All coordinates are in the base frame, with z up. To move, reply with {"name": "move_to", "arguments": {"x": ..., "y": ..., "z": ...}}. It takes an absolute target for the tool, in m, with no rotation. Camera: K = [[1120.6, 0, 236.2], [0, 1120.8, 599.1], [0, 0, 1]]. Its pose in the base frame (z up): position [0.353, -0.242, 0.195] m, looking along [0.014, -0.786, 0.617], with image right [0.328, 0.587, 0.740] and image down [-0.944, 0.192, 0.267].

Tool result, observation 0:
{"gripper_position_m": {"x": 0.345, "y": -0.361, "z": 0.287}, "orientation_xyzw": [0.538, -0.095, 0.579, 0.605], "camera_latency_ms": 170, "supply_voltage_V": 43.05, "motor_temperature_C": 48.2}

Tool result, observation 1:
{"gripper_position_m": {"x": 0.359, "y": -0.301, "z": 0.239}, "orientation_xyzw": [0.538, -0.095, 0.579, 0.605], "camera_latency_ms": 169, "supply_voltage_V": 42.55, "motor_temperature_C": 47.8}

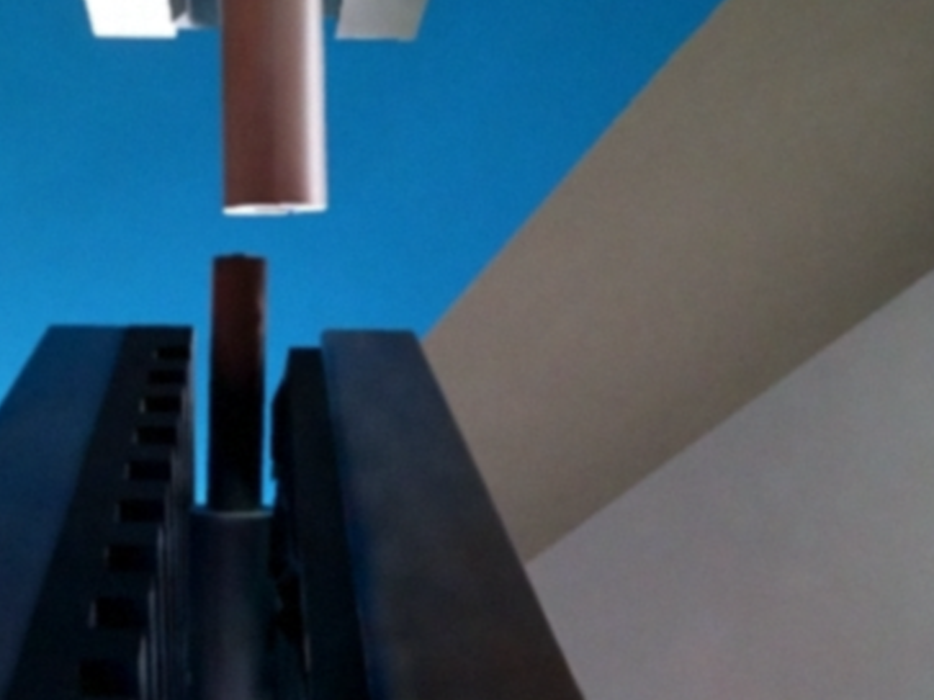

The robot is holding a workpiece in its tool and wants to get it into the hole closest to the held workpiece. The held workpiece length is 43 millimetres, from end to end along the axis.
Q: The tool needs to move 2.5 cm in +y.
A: {"name": "move_to", "arguments": {"x": 0.359, "y": -0.276, "z": 0.239}}
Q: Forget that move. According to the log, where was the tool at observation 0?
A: {"x": 0.345, "y": -0.361, "z": 0.287}
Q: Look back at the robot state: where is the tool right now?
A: {"x": 0.359, "y": -0.301, "z": 0.239}
